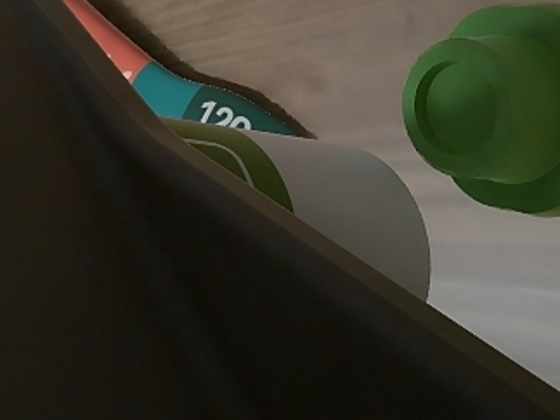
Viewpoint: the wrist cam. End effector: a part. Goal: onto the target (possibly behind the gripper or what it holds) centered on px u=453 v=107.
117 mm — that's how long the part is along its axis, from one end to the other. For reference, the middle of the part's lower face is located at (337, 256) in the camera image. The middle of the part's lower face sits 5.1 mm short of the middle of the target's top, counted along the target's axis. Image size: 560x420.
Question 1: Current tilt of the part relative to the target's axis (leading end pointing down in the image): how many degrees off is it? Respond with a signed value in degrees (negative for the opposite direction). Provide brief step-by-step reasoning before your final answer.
Leading end at (337, 256)
10 mm back along its center line: (245, 251)
If it were straight, that would be at (239, 267)
The difference has a component of 16.5 px up in the image
At about 14.43 px/mm, that's 16.5 / 14.43 = 1.1 mm
Its tail end leans asin(1.1 / 10) = 6° that way, so its leading end points down in the image
Answer: 6
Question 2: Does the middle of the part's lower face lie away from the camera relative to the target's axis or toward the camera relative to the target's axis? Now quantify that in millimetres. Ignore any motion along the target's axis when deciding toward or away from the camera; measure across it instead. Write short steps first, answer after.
Leading end at (337, 256), target at (453, 107)
Gap along the axis ≈ 5.1 mm
Pushed straight on, it lands at (382, 250)
Its miss has a component of 90.1 px away from the camera
Scale that way ≈ 10.59 px/mm
Offset = 90.1 / 10.59 = 8.5 mm
Answer: away, 8.5 mm
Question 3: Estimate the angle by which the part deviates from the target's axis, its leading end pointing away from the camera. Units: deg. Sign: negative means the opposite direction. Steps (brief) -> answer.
Leading end at (337, 256)
10 mm back along its center line: (245, 251)
If it were straight, that would be at (239, 267)
The difference has a component of 6.9 px toward the camera
At about 9.23 px/mm, that's 6.9 / 9.23 = 0.7 mm
Its tail end leans asin(0.7 / 10) = 4° that way, so its leading end points away from the camera
Answer: 4
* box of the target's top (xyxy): [396, 36, 519, 180]
